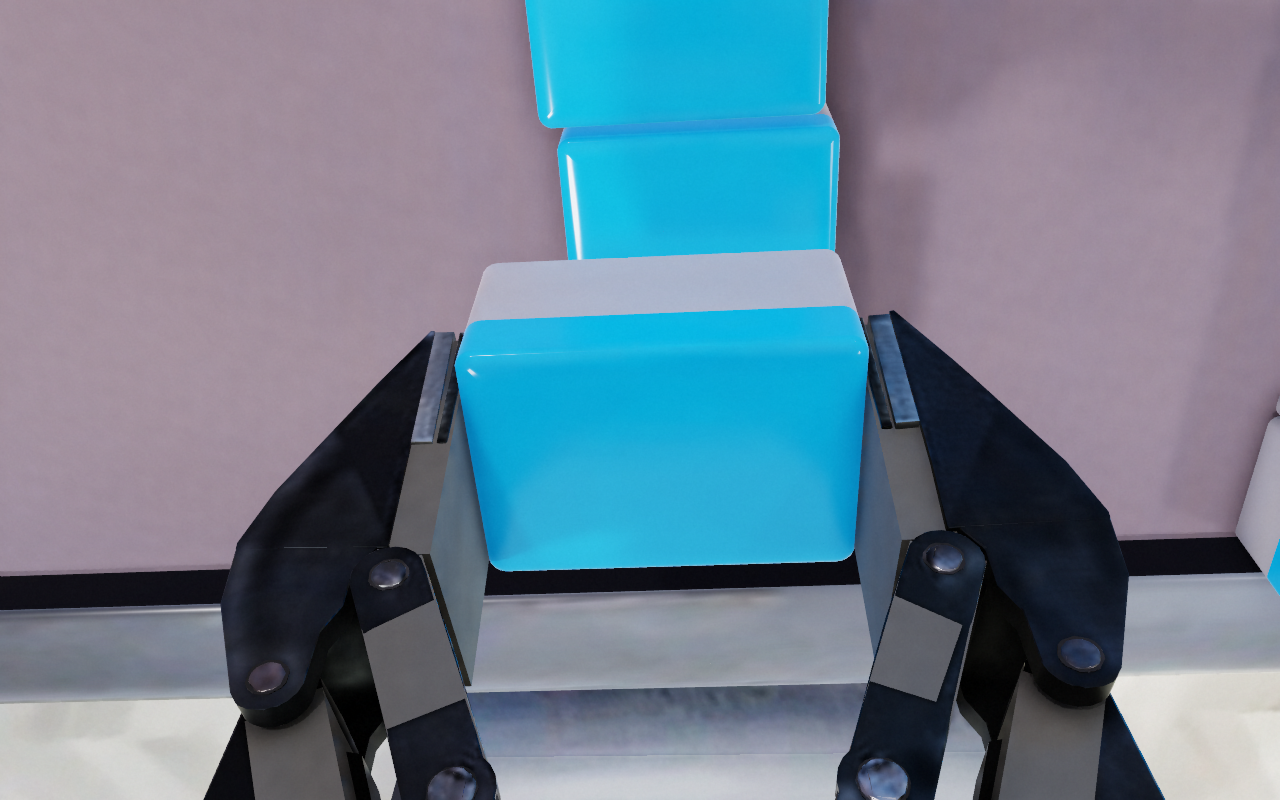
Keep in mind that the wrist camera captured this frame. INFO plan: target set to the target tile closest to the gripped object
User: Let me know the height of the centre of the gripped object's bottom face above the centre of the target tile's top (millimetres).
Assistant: 46
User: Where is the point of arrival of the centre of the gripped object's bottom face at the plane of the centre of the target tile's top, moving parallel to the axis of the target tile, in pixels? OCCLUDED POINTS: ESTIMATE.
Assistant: (667, 241)
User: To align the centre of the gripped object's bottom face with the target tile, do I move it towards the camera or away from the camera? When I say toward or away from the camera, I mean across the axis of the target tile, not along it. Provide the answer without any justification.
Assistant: towards
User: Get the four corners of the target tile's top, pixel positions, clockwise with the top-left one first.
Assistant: (554, 141), (841, 128), (833, 311), (572, 321)
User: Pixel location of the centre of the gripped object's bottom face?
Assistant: (665, 361)
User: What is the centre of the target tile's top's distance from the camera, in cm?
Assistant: 20.1 cm
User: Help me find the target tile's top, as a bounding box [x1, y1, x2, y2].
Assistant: [554, 128, 841, 321]
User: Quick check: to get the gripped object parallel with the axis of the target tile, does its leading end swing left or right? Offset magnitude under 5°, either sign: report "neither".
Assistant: neither
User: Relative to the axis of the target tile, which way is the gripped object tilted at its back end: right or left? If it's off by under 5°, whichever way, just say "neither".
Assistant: neither
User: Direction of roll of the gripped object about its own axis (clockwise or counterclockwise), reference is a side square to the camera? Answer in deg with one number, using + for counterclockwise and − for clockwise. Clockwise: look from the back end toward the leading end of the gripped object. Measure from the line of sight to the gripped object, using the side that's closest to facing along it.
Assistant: 2
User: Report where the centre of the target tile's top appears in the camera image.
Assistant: (699, 229)
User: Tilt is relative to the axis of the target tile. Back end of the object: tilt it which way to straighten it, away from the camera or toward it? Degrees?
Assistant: Toward the camera, 2°
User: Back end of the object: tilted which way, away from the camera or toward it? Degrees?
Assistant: Away from the camera, 2°
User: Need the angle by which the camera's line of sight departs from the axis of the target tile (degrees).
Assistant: 22
